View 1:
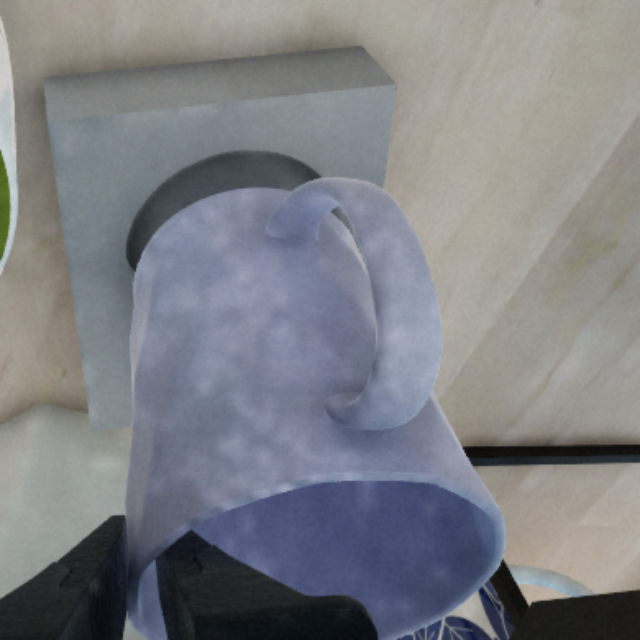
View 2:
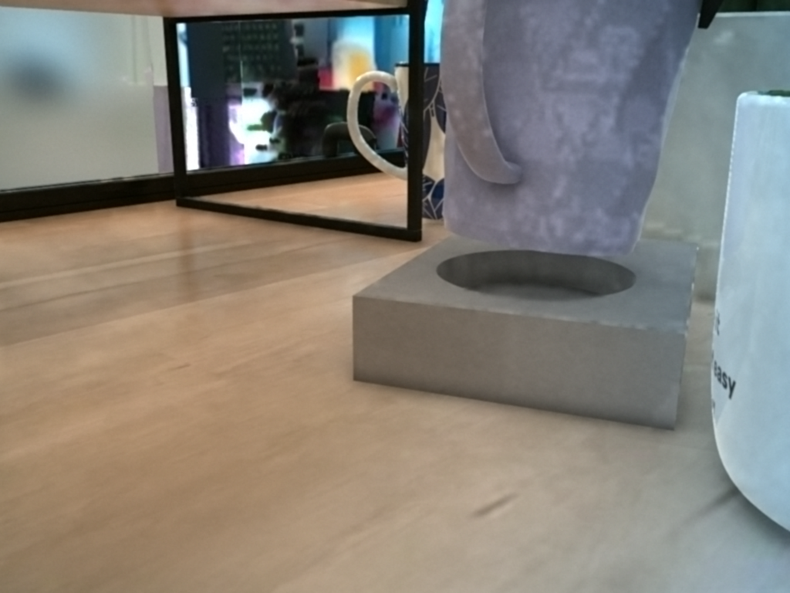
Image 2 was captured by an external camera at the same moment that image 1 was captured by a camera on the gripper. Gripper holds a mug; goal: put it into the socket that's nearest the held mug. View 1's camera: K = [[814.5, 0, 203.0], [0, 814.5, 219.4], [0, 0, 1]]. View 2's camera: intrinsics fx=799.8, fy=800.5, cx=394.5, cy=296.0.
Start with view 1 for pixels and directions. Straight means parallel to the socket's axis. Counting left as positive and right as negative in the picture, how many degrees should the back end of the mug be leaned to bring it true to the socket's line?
-6°
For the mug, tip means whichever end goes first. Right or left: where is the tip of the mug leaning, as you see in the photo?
right
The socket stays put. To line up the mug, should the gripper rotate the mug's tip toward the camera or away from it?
Rotate the tip 4° away from the camera.
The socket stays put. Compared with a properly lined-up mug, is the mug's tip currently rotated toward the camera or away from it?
The tip is rotated 4° toward the camera.
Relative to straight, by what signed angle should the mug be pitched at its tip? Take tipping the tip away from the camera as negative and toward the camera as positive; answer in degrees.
-4°
